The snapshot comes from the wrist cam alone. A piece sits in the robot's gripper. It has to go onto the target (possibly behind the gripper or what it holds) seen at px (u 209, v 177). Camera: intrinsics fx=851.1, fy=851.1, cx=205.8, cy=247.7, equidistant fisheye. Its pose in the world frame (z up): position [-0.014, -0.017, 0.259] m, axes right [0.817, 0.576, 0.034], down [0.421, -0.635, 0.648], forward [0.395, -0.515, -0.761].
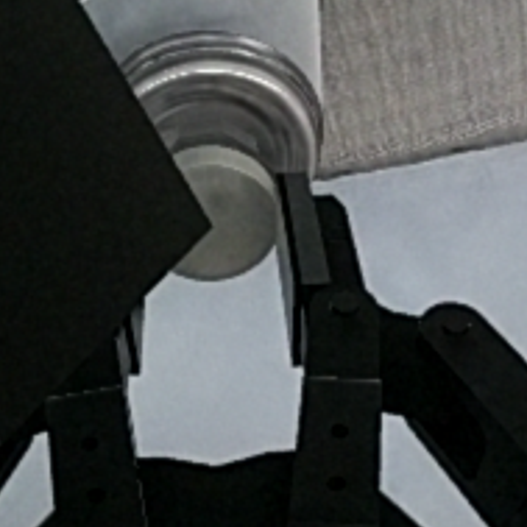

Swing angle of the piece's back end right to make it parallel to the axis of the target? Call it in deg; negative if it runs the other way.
1
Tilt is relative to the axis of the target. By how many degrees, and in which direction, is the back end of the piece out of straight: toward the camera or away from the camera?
6°, toward the camera
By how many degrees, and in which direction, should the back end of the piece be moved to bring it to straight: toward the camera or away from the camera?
6°, away from the camera
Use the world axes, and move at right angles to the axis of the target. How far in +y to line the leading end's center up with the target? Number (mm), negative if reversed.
3.3
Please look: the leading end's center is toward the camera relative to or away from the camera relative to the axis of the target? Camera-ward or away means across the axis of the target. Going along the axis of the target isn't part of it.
Away
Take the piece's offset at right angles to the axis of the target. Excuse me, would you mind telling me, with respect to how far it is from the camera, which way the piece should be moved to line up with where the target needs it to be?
Nearer the camera
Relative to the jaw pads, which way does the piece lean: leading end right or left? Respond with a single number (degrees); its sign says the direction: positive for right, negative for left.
0
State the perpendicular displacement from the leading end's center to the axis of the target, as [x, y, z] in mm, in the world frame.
[-2.1, 3.3, 0.0]
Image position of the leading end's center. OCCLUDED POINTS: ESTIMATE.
[209, 206]
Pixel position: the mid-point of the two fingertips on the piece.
[210, 228]
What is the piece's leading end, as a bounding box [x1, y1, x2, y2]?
[141, 145, 277, 261]
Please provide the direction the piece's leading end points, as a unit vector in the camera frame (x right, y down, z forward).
[-0.01, -0.57, 0.82]
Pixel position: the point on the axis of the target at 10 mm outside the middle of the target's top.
[210, 204]
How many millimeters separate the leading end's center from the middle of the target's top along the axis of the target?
5.5 mm
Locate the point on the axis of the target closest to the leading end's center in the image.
[210, 192]
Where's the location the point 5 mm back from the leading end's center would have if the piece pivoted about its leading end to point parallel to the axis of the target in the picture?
[210, 220]
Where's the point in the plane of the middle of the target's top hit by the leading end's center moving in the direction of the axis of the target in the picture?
[208, 191]
